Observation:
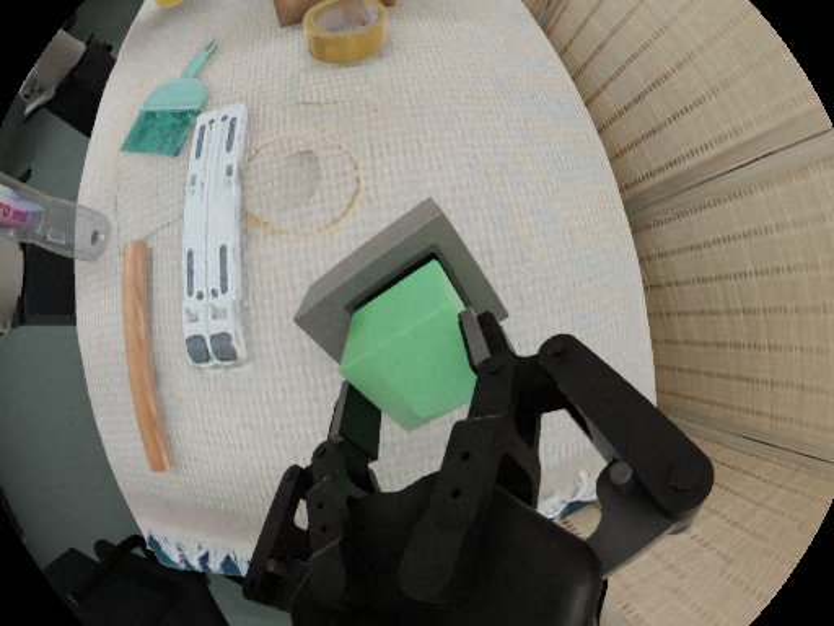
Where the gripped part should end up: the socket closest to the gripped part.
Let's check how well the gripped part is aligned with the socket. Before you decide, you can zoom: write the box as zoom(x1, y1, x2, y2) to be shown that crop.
zoom(310, 250, 510, 450)
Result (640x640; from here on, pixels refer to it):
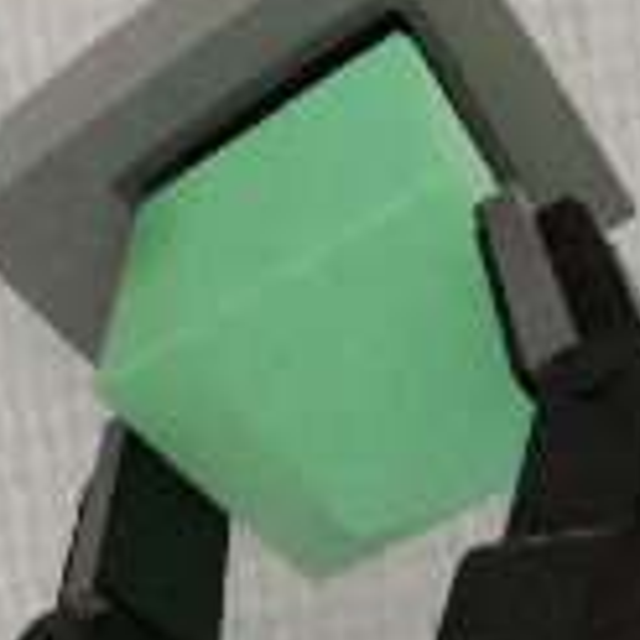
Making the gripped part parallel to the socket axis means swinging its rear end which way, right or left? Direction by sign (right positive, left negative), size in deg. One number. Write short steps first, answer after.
Leading end at [350, 227]
50 mm back along its center line: [363, 417]
If it were straight, that would be at [383, 415]
The difference has a component of 19.8 px left
At about 7.31 px/mm, that's 19.8 / 7.31 = 2.7 mm
Its rear end leans asin(2.7 / 50) = 3° that way, so its leading end points right
Answer: +3
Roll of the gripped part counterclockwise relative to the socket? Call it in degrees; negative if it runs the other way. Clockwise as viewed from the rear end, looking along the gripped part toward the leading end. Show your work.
Across its leading end, its midline runs from [226, 303] to [485, 143]
Matched to the socket, that would run from [225, 303] to [486, 144]
So it's rolled about 0°
Answer: 0
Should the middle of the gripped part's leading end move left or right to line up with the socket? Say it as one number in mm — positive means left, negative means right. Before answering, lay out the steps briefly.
Leading end at [350, 227], socket at [345, 204]
Gap along the axis ≈ 8.6 mm
Pushed straight in, it lands at [346, 203]
Its miss has a component of 1.2 px right
Scale that way ≈ 5.4 px/mm
Offset = 1.2 / 5.4 = 0.2 mm
Answer: +0.2
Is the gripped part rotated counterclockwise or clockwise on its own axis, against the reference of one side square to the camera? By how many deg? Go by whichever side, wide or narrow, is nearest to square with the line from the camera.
Counterclockwise, 32 deg
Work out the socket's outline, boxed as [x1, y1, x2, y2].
[132, 6, 544, 368]
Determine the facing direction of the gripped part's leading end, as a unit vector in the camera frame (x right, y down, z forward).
[-0.03, -0.50, 0.87]
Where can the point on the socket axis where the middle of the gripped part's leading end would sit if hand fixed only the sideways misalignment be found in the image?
[349, 228]
